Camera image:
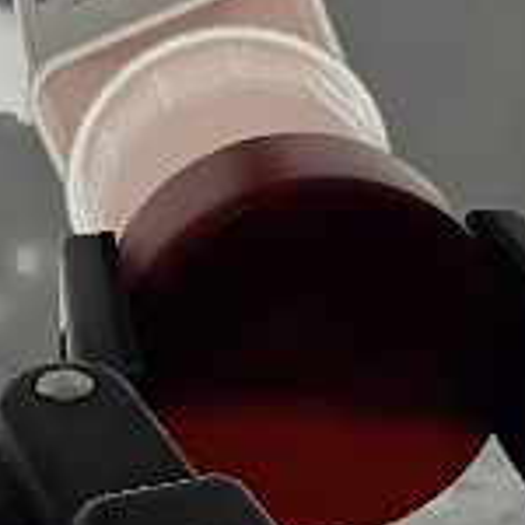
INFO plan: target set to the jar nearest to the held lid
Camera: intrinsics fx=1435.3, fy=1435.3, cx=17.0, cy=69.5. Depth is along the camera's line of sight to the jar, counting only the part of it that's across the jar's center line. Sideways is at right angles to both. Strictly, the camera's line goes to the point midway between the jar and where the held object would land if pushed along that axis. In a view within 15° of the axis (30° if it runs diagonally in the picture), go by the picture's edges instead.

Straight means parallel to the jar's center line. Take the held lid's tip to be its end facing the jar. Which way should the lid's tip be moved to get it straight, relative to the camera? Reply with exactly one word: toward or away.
toward

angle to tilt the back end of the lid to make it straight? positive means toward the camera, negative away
-3°

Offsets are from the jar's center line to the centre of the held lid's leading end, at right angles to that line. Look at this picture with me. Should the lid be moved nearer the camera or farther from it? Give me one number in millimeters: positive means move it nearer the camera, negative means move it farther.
+7.7 mm

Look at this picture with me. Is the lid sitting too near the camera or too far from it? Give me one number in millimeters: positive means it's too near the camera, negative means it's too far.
-7.7 mm
